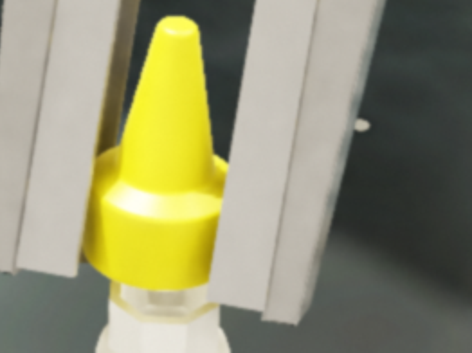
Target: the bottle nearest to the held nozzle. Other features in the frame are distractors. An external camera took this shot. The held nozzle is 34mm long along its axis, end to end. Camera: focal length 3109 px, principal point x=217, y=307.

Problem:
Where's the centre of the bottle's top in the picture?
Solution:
x=165, y=287
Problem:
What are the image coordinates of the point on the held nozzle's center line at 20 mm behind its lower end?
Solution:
x=169, y=120
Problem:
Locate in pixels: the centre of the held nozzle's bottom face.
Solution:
x=157, y=251
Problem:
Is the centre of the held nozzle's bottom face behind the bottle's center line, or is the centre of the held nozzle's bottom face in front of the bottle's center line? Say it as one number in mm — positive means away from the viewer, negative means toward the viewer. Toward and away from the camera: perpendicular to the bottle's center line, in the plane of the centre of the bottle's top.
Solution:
2.8
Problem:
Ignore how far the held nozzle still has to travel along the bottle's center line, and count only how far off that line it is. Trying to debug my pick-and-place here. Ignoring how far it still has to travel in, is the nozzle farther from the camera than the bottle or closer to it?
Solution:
Farther
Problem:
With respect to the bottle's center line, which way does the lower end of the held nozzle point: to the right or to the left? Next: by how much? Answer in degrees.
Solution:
3° left
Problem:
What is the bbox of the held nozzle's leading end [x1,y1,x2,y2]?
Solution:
[81, 210, 232, 294]
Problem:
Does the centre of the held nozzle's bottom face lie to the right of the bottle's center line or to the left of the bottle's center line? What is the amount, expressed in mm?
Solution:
1.3 mm left
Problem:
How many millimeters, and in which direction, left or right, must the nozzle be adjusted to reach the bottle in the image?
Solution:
1.3 mm, right
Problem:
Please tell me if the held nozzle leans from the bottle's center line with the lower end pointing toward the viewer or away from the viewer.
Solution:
toward
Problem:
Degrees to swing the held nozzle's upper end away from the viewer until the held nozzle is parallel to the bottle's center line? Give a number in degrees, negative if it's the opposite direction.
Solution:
-7
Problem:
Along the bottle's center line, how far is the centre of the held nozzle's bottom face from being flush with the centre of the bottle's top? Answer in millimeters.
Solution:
3.7 mm
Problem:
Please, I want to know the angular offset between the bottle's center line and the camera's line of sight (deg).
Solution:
50
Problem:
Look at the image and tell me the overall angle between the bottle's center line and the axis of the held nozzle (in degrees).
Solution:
7
